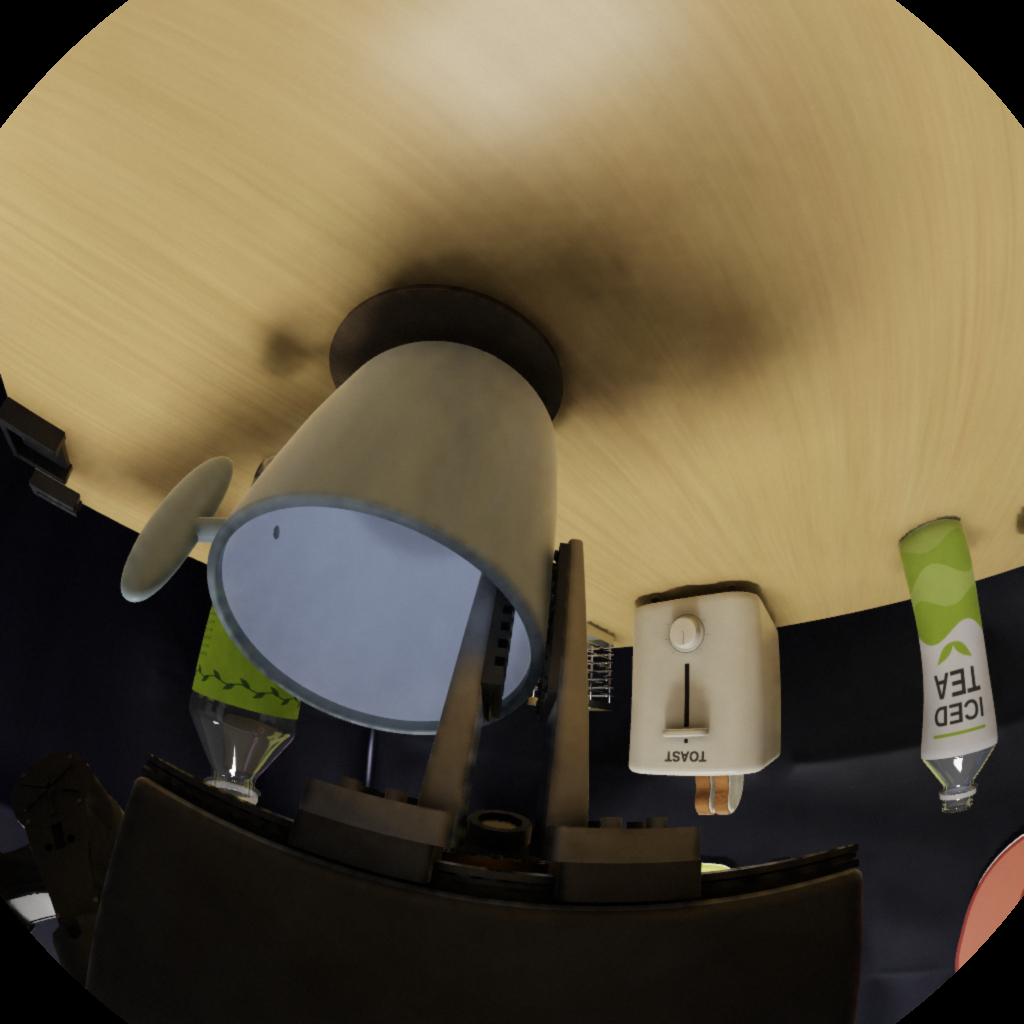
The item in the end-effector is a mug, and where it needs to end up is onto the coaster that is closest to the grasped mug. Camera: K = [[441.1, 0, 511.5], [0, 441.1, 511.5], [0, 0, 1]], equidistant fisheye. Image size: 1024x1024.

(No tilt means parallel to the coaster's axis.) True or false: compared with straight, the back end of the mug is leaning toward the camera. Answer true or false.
true

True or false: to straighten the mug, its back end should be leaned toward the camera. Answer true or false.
false

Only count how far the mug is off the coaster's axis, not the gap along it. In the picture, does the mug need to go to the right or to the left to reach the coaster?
It needs to go to the left.

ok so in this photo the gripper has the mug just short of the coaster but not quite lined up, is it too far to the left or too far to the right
too far to the right

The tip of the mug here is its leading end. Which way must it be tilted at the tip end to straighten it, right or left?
left
